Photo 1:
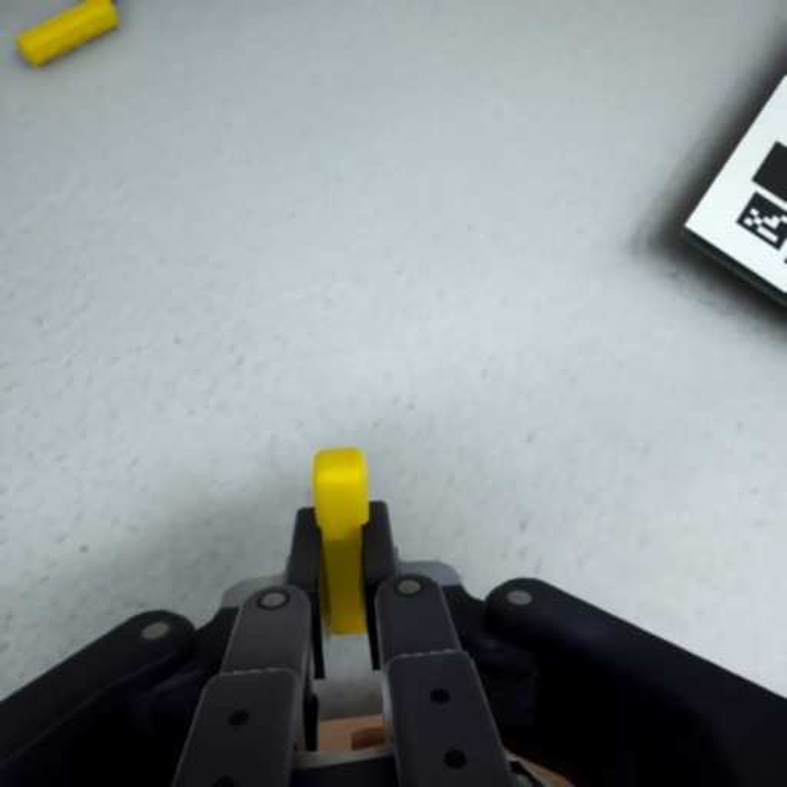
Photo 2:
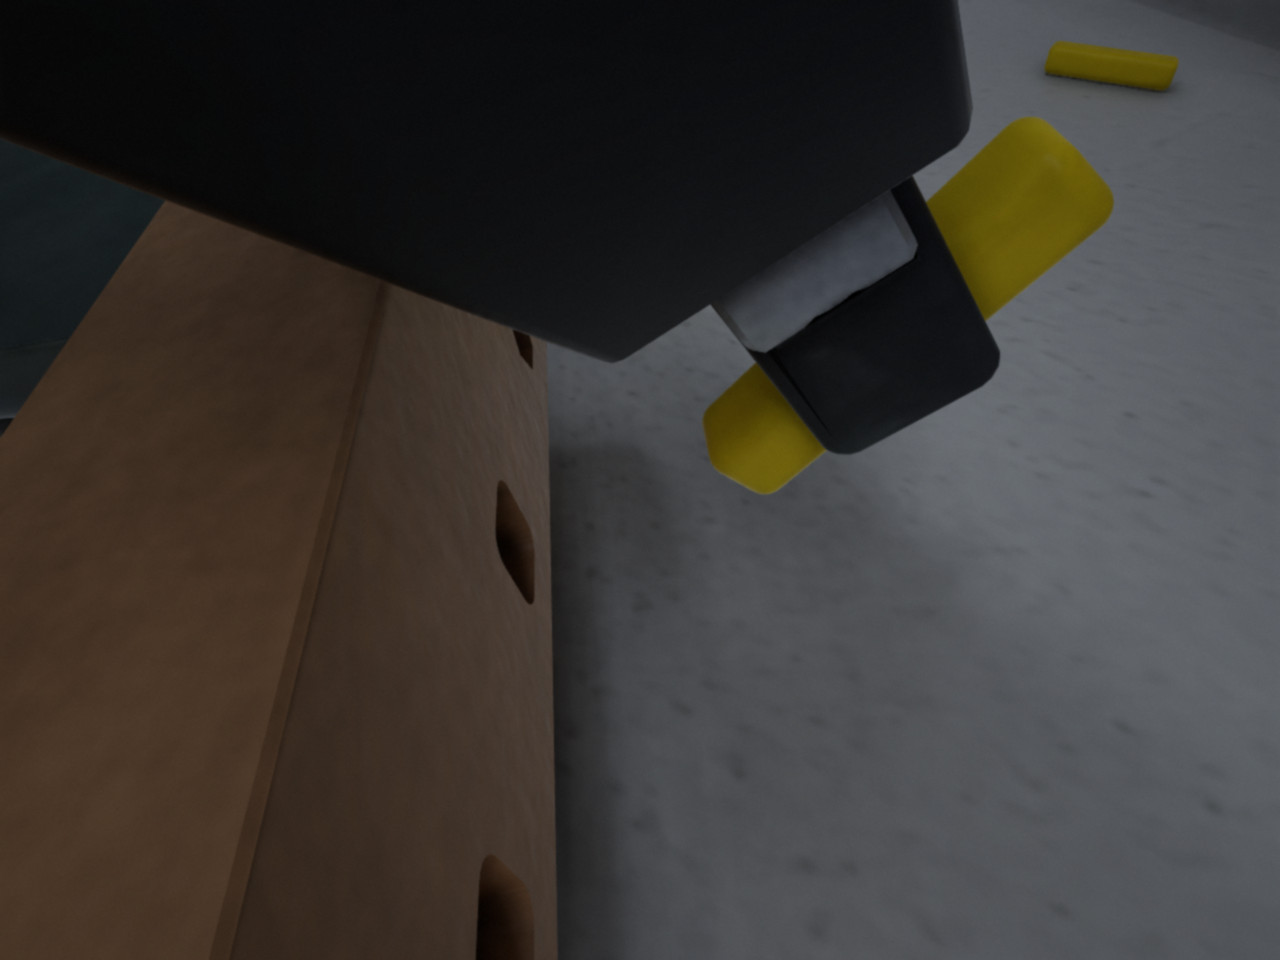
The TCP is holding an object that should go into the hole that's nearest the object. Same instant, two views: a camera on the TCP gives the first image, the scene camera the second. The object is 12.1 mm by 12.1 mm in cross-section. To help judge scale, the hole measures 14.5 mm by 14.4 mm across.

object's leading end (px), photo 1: (350, 620)
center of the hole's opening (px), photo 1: (378, 739)
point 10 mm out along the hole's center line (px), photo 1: (375, 699)
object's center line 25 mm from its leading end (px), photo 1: (345, 551)
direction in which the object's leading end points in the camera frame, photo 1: [0.02, 0.88, 0.48]
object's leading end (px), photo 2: (729, 460)
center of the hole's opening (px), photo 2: (516, 542)
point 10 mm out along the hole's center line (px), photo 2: (586, 524)
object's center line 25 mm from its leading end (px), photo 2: (870, 335)
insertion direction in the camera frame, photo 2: [-0.96, 0.24, 0.12]
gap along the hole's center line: 30.6 mm
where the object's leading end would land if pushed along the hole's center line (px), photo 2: (516, 513)
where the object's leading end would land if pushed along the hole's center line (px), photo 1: (359, 742)

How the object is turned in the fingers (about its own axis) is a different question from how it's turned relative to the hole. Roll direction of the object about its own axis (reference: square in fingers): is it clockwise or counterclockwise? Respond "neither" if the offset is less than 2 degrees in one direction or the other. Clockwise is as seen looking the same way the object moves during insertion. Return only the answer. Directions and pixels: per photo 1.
neither

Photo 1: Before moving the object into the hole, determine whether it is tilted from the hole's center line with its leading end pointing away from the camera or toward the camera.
away

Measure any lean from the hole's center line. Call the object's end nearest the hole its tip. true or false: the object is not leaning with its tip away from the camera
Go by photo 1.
false

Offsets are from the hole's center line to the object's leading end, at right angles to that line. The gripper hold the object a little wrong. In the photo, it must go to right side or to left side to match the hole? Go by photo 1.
Right side

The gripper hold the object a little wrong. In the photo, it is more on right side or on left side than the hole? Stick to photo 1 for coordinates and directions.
Left side

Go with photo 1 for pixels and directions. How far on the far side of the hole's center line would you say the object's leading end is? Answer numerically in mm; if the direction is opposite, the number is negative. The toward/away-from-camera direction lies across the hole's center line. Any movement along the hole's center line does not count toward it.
-0.1
